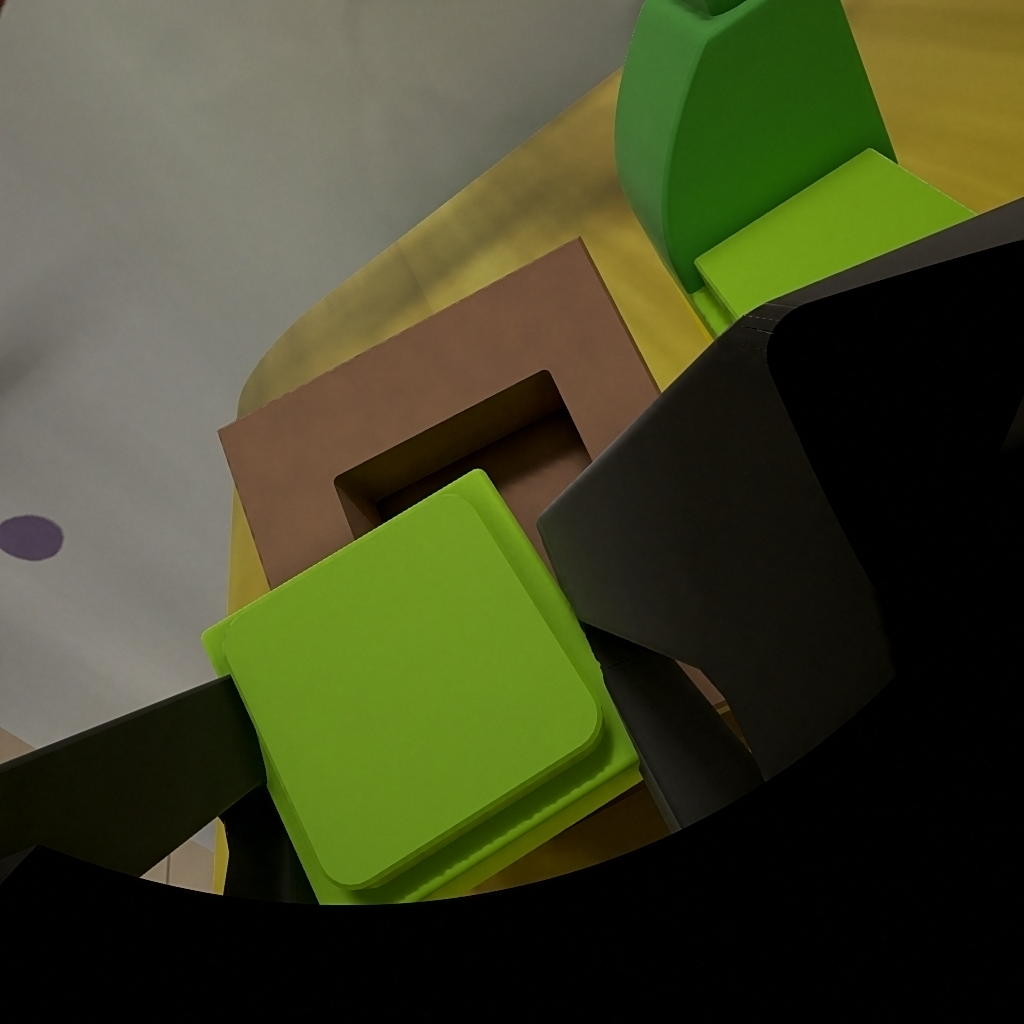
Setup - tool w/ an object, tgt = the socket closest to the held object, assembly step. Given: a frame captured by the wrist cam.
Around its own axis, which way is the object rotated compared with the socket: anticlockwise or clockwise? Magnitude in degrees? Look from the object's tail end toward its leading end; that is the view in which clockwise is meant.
Anticlockwise, 9°
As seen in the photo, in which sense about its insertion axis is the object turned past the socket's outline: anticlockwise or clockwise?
anticlockwise
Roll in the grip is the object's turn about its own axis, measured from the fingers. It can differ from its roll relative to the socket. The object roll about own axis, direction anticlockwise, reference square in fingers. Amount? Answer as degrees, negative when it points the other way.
10
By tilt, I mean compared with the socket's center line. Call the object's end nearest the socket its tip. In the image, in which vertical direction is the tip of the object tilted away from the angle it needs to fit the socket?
Down
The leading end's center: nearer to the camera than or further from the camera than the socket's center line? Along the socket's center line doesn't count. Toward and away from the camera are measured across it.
Nearer
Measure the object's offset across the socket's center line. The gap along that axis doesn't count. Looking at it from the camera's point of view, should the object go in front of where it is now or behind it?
behind
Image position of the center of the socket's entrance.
(483, 532)
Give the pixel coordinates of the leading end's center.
(457, 718)
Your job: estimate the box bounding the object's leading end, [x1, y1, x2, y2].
[272, 529, 660, 936]
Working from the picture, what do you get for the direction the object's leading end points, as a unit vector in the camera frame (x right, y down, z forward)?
[0.14, 0.36, 0.92]
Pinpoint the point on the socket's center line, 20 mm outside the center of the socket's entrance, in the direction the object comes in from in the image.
(428, 495)
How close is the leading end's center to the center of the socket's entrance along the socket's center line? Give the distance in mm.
10.6 mm
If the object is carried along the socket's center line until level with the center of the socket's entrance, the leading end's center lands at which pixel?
(484, 718)
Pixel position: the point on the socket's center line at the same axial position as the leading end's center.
(456, 514)
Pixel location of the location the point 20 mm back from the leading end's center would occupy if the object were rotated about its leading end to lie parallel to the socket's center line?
(386, 718)
